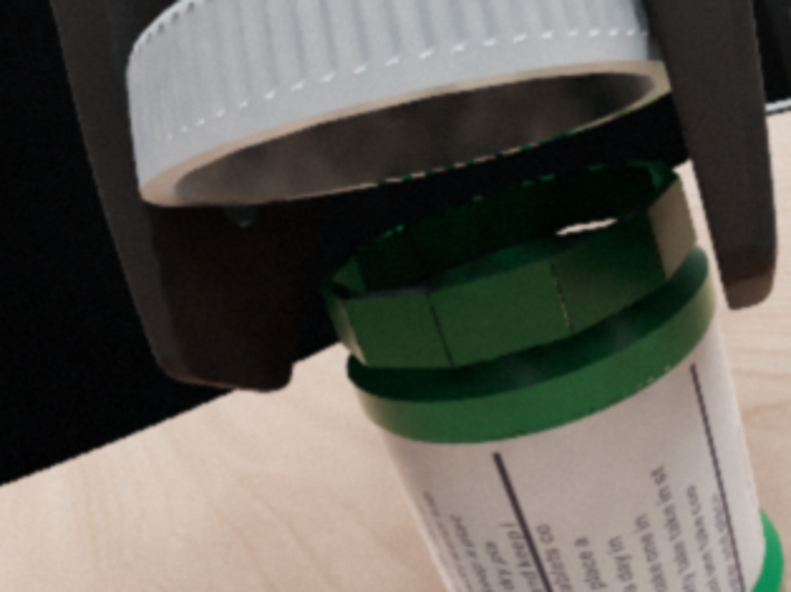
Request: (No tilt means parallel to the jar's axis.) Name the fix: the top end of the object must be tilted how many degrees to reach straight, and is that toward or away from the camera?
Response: 11.8 degrees toward the camera
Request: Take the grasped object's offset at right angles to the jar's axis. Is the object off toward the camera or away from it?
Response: toward
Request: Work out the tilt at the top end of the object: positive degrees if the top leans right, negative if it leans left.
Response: +4.9°
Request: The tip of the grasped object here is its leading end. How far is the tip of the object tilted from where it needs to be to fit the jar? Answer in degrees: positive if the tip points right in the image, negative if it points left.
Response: -4.9°
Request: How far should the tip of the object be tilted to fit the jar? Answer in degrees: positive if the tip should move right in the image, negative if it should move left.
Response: +4.9°
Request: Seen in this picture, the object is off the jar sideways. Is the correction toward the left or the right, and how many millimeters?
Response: Toward the right, 5 mm
